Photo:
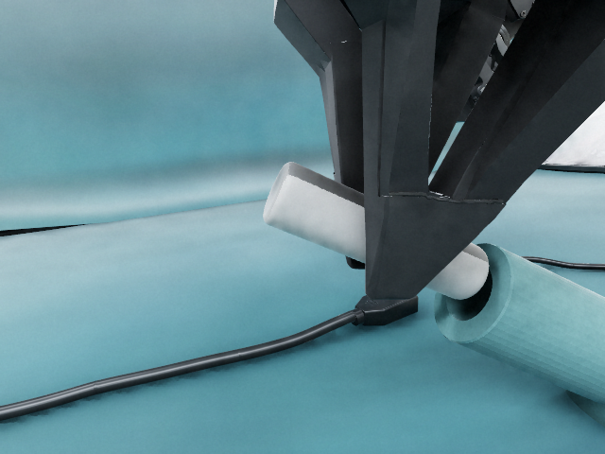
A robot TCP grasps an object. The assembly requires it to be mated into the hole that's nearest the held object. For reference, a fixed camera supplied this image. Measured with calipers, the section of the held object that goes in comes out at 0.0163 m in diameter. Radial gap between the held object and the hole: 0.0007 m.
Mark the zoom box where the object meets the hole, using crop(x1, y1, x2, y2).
crop(240, 130, 520, 410)
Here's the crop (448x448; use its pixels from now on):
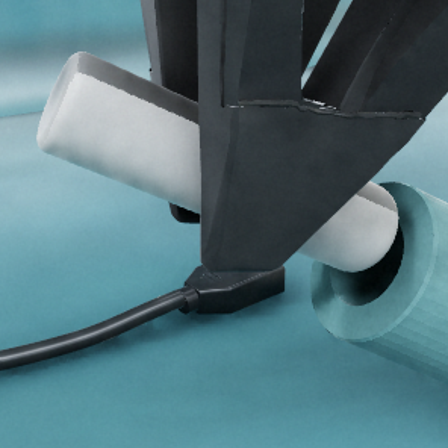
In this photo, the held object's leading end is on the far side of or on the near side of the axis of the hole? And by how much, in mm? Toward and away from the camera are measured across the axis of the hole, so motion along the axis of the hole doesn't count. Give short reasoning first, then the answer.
Leading end at (364, 230), hole at (364, 257)
Gap along the axis ≈ 2.9 mm
Pushed straight in, it lands at (378, 236)
Its miss has a component of 3.9 px to the near side
Scale that way ≈ 3.78 px/mm
Offset = 3.9 / 3.78 = 1.0 mm
=> Near side, 1.0 mm
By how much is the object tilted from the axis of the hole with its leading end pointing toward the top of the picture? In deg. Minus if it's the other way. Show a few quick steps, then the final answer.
Leading end at (364, 230)
50 mm back along its center line: (107, 120)
If it were straight, that would be at (105, 111)
The difference has a component of 7.8 px toward the bottom of the picture
At about 6.43 px/mm, that's 7.8 / 6.43 = 1.2 mm
Its tail end leans asin(1.2 / 50) = 1° that way, so its leading end points toward the top of the picture
=> 1
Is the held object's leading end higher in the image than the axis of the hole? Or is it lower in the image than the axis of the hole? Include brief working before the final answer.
Leading end at (364, 230), hole at (364, 257)
Gap along the axis ≈ 2.9 mm
Pushed straight in, it lands at (378, 236)
Its miss has a component of 25.2 px toward the top of the picture
Scale that way ≈ 5.7 px/mm
Offset = 25.2 / 5.7 = 4.4 mm
=> Higher
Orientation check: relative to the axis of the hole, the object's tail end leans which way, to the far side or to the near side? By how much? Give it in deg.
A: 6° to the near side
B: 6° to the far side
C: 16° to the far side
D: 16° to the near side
A
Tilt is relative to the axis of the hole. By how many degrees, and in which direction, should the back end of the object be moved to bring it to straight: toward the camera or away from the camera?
6°, away from the camera
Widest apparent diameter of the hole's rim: 99 px
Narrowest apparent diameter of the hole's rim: 67 px
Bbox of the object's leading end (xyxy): [330, 187, 403, 274]
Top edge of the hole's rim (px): (386, 212)
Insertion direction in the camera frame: [0.90, 0.40, 0.15]
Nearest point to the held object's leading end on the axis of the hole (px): (350, 251)
